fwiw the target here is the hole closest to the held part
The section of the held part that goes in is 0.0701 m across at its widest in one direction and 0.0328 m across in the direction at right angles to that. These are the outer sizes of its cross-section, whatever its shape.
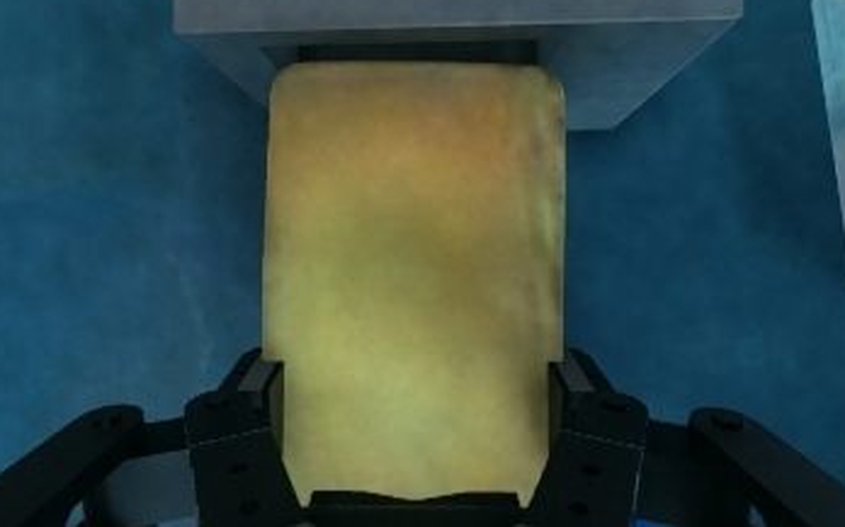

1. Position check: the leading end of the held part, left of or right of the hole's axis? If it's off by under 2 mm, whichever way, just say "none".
none
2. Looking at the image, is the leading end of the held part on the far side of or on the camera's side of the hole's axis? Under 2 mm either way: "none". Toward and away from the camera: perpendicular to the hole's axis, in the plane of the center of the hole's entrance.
none
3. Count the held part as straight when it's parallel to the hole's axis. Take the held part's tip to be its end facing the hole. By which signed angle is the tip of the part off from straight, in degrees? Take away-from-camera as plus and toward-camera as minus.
+2.8°
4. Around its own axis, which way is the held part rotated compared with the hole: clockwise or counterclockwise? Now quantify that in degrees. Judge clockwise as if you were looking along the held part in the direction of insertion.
Clockwise, 3.7 degrees
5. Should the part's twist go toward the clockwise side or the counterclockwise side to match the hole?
counterclockwise
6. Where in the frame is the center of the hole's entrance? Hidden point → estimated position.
(411, 68)
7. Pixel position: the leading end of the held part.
(415, 84)
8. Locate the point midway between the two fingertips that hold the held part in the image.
(416, 366)
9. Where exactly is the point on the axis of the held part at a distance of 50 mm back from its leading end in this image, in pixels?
(414, 274)
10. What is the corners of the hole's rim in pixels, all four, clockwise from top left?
(255, 46), (562, 38), (539, 86), (295, 90)
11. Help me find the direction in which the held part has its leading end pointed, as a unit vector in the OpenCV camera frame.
[0.01, -1.00, 0.07]
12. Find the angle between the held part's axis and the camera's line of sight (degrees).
69.4 degrees
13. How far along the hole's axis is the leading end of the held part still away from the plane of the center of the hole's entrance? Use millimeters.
4.4 mm
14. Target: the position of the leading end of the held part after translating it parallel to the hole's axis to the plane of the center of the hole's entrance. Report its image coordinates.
(415, 67)
